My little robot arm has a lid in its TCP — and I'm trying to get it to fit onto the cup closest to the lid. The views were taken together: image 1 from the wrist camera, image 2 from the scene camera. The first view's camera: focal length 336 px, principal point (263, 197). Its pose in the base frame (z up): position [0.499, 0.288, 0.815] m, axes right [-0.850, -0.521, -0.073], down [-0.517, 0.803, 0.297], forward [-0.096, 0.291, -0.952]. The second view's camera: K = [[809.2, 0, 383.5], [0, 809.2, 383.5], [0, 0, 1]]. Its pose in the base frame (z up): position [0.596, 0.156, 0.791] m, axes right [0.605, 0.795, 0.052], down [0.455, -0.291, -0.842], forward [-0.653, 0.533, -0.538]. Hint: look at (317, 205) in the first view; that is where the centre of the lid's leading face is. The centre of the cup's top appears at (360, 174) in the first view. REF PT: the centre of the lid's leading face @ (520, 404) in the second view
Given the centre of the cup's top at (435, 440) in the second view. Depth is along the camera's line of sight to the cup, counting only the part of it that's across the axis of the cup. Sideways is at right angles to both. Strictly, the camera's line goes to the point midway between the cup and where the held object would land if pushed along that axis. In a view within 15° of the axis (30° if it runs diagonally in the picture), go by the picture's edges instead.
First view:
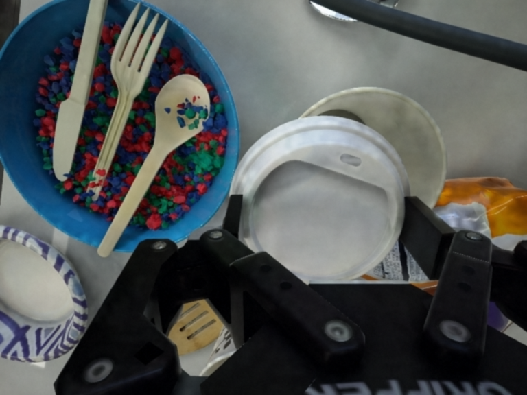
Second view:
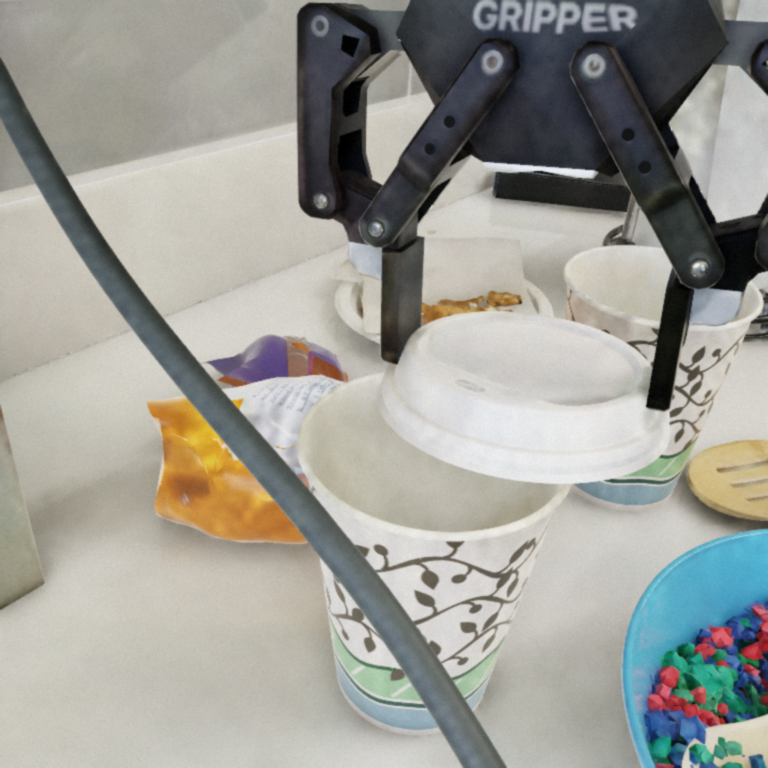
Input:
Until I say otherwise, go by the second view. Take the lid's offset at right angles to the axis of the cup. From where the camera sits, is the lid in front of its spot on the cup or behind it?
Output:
behind

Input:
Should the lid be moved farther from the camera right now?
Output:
No

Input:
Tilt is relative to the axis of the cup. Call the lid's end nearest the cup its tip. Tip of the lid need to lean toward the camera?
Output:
No

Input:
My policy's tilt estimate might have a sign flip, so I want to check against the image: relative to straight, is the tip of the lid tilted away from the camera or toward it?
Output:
The tip is tilted toward the camera.

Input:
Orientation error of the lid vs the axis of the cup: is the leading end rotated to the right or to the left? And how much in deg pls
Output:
1° right

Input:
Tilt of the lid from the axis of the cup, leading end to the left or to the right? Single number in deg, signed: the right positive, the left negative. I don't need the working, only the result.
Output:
1
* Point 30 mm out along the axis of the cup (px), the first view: (374, 190)
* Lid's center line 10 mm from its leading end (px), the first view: (320, 214)
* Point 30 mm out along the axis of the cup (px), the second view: (444, 359)
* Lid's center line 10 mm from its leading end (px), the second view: (525, 375)
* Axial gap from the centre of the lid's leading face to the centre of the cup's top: 12.0 mm
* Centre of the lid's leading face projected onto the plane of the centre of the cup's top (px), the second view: (515, 434)
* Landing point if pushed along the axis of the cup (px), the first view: (316, 198)
